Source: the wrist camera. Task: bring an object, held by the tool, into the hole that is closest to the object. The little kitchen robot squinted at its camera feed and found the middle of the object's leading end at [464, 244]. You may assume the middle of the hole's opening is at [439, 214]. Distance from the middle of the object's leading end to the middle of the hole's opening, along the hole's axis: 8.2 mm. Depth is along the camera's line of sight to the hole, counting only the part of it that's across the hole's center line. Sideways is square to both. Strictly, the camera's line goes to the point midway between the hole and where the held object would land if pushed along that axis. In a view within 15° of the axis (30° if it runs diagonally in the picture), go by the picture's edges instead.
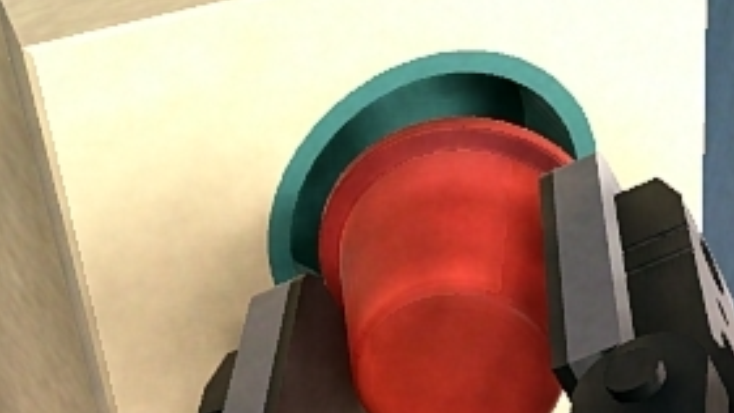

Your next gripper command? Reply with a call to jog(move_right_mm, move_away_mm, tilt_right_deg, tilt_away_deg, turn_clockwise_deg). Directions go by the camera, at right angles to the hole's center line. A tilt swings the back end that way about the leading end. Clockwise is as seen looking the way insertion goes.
jog(-0.1, 0.6, 20, 14, 0)
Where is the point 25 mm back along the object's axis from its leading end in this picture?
[458, 372]
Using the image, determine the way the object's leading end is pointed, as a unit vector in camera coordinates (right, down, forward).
[0.02, -0.50, 0.87]
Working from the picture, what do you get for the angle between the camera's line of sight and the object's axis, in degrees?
32°
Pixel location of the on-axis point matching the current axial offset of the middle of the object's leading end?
[466, 248]
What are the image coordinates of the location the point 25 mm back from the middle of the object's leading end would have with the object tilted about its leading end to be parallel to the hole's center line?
[559, 364]
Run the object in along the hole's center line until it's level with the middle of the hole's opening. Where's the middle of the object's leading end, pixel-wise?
[437, 210]
